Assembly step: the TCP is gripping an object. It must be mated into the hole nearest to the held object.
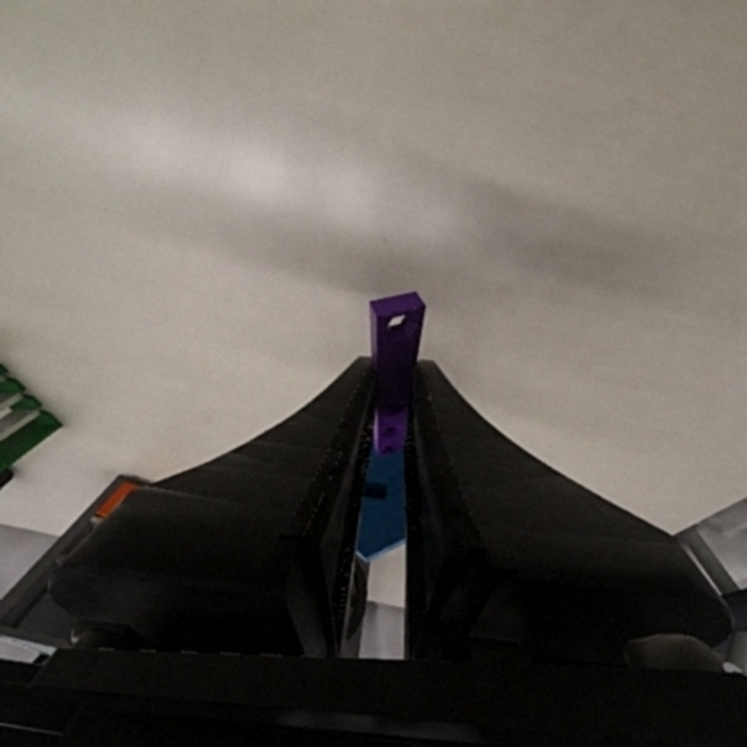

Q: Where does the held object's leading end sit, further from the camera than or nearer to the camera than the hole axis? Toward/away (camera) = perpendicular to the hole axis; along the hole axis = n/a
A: Further
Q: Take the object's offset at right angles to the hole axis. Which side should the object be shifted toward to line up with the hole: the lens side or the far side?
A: the lens side
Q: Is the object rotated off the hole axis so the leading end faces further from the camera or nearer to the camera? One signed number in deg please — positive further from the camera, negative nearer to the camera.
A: 2
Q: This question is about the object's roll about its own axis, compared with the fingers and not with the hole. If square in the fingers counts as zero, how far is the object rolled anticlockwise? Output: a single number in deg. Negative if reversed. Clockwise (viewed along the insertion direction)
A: 22
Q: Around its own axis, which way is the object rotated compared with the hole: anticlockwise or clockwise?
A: Anticlockwise
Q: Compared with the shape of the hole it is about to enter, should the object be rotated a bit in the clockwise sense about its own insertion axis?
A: Yes
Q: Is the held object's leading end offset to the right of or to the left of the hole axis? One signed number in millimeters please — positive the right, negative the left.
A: 8.5
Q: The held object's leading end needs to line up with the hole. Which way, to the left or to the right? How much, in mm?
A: Left, 8.5 mm
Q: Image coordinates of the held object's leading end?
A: [388, 448]
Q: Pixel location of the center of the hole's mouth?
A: [373, 490]
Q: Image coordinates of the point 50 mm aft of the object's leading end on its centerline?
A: [392, 388]
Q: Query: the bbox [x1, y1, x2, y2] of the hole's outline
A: [359, 481, 386, 499]
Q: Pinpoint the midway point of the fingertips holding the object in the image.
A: [392, 388]
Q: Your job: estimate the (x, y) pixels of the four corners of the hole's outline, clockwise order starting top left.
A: [361, 481], [386, 483], [385, 499], [359, 496]
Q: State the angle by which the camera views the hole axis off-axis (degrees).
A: 16 deg
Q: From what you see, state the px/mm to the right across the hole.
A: 1.8
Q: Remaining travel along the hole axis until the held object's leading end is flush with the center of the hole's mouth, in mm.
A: Unclear from this far: about 22 to 40 mm. A closer look would settle it.
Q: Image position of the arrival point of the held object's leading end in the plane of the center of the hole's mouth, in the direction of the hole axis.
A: [387, 473]
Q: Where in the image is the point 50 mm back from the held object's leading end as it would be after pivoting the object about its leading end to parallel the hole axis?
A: [389, 384]
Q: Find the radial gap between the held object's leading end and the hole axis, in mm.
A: 12.3 mm
